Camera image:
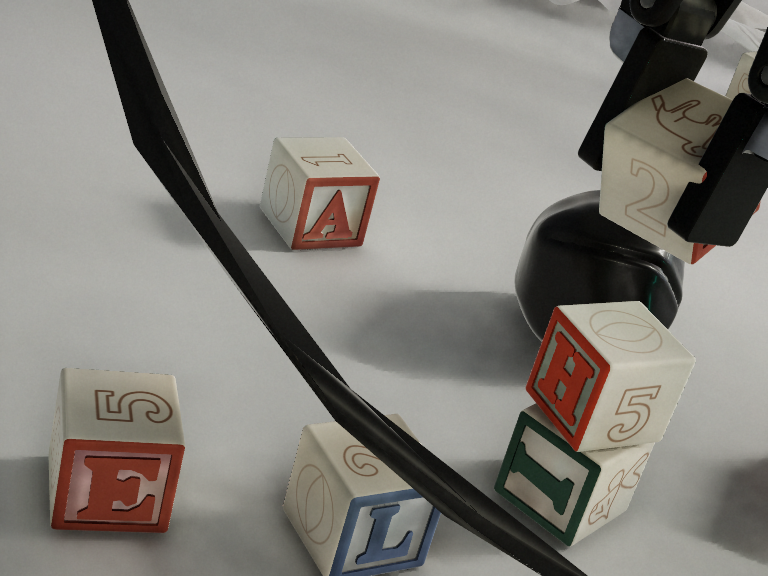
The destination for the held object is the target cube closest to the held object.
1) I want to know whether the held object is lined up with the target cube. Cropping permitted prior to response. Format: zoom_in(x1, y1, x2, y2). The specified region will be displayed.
zoom_in(388, 70, 768, 450)
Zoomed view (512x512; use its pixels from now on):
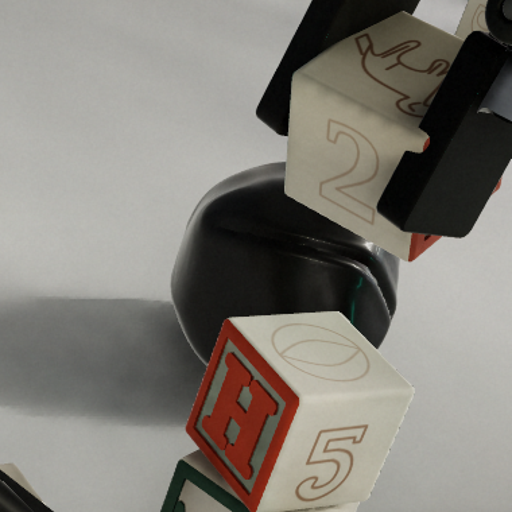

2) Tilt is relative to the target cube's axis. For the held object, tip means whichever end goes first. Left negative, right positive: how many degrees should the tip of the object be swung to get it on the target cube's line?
-11°

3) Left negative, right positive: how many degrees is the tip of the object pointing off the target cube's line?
11°

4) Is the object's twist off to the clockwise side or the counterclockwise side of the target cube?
counterclockwise

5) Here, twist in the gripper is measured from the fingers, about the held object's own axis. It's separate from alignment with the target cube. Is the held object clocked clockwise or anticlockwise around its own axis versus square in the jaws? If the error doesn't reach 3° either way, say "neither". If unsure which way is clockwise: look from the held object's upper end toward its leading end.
Anticlockwise

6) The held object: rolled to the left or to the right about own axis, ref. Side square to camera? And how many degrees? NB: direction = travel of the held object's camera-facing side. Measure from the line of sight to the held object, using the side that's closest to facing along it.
33° left

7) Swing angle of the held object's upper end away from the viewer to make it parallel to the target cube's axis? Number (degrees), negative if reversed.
18

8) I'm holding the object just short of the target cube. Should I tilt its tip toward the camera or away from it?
Toward the camera.

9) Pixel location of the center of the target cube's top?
[320, 351]

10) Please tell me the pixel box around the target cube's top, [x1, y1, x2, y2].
[222, 308, 420, 399]

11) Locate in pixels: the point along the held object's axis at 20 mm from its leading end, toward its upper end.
[400, 112]

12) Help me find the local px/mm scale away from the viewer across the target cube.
2.3

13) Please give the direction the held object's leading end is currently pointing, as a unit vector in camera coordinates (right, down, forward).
[0.07, 0.72, 0.69]

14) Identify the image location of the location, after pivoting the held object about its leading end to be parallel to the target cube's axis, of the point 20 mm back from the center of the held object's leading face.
[427, 102]

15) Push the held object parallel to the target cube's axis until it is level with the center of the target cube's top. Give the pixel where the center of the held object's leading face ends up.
[326, 357]
